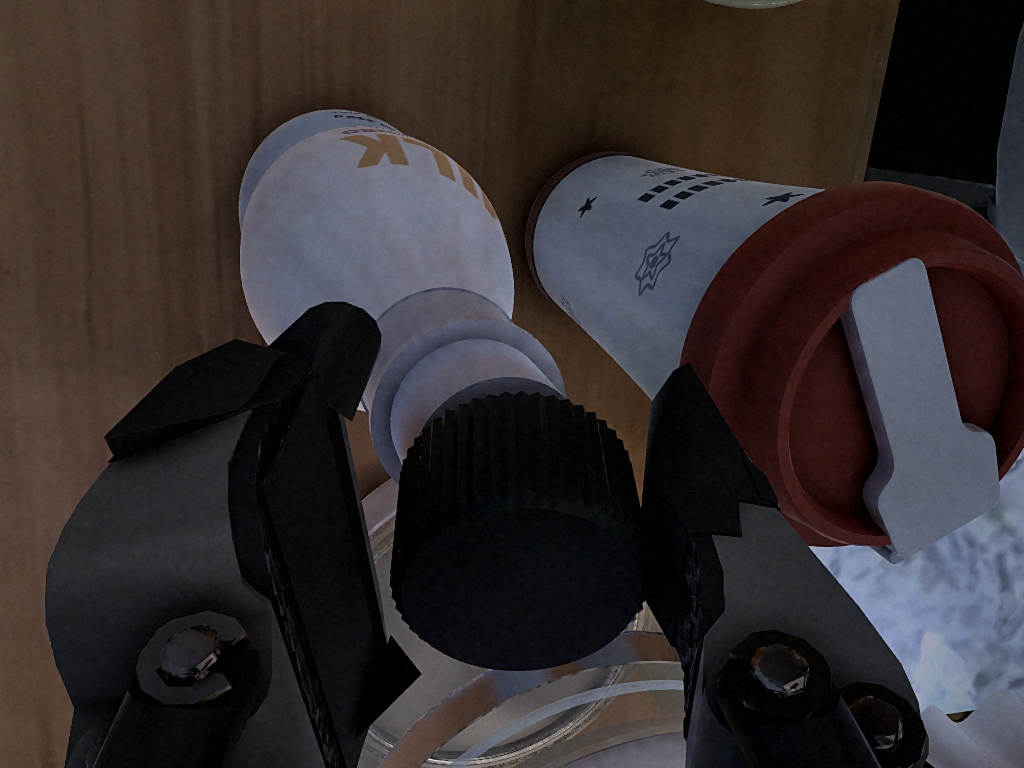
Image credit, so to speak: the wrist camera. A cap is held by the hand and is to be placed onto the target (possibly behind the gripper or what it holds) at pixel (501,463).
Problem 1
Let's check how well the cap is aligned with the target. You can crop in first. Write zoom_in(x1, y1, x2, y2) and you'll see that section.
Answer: zoom_in(320, 280, 690, 650)
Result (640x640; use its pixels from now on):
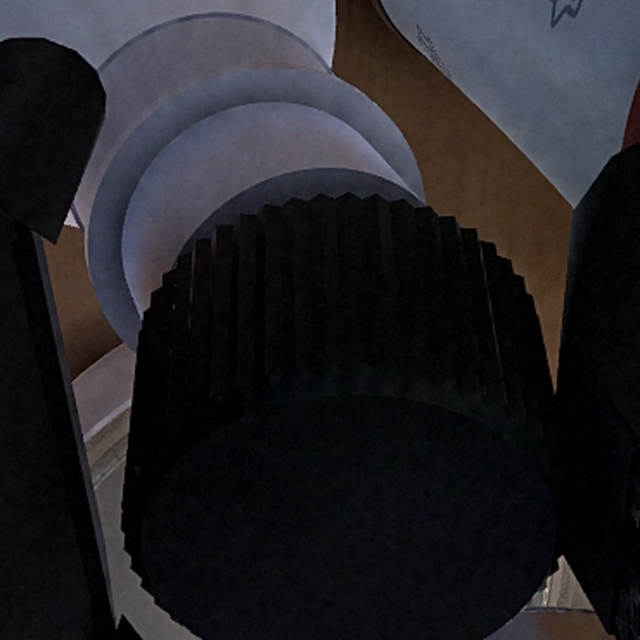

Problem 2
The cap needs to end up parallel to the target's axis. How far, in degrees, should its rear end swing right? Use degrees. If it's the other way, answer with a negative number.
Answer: 14

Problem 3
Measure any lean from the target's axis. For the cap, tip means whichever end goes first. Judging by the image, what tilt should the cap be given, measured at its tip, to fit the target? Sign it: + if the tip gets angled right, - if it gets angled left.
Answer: -14°

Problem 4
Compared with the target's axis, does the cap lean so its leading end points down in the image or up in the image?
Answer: Up

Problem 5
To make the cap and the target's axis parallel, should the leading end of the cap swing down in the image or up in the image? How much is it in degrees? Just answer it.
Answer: 15° down

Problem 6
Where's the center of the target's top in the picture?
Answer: (313, 317)

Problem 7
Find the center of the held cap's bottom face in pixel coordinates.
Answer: (339, 353)

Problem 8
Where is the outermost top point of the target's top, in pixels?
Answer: (312, 167)

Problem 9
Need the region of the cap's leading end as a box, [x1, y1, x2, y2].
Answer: [138, 192, 540, 491]

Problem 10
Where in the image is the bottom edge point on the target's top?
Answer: (314, 456)

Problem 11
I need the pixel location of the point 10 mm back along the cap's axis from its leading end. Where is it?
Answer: (344, 445)

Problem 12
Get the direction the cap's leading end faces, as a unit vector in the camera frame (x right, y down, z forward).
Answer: [-0.03, -0.59, 0.81]

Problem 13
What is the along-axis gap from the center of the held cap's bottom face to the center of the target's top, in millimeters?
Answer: 7

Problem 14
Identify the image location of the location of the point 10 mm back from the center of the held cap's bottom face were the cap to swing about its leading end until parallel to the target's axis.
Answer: (378, 413)

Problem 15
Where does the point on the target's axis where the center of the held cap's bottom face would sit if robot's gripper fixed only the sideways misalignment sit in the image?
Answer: (337, 354)

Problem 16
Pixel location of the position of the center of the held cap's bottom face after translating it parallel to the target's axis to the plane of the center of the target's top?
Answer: (316, 316)
